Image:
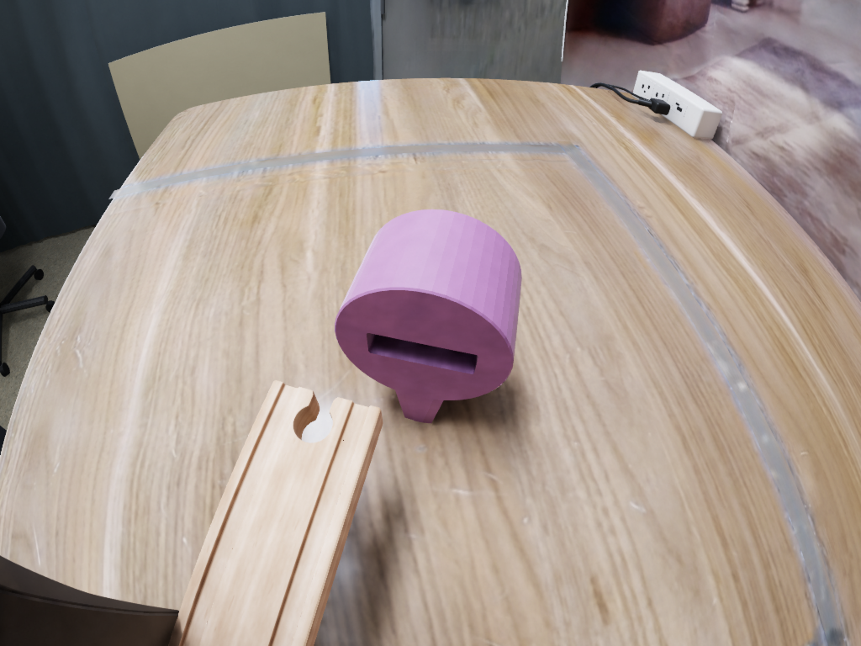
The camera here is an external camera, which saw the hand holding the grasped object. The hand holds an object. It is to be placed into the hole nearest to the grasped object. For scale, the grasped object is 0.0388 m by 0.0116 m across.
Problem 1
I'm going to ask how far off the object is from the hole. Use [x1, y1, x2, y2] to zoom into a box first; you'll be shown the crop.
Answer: [50, 186, 510, 646]
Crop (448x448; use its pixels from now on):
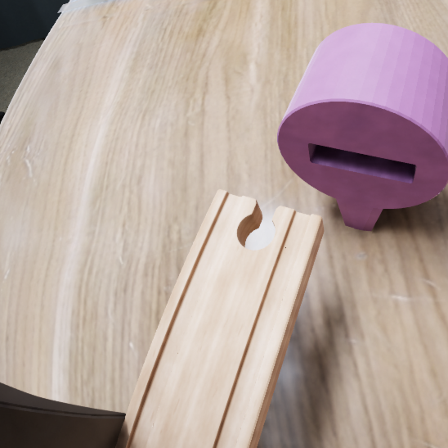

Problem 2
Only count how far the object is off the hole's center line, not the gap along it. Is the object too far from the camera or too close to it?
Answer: Too far from the camera, by 8.3 mm.

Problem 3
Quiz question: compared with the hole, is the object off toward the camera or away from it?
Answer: Away from it

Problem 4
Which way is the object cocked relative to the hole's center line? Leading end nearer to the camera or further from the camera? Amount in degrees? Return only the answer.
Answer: 1° nearer

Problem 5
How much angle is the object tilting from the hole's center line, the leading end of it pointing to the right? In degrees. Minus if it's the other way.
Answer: 1

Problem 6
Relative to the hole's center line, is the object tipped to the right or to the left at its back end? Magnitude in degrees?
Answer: 1° left

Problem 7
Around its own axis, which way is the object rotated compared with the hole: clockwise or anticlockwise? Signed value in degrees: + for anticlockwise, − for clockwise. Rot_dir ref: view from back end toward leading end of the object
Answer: 1

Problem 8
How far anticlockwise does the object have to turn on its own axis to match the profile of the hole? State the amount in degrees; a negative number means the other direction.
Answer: -1

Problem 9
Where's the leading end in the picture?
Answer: (270, 209)

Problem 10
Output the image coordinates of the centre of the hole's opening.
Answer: (361, 163)

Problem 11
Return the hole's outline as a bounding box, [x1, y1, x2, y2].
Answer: [307, 142, 417, 183]

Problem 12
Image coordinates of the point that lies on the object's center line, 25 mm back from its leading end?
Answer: (245, 274)

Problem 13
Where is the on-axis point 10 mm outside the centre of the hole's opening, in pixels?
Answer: (354, 186)

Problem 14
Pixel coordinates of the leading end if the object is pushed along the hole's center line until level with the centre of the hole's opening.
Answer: (293, 153)
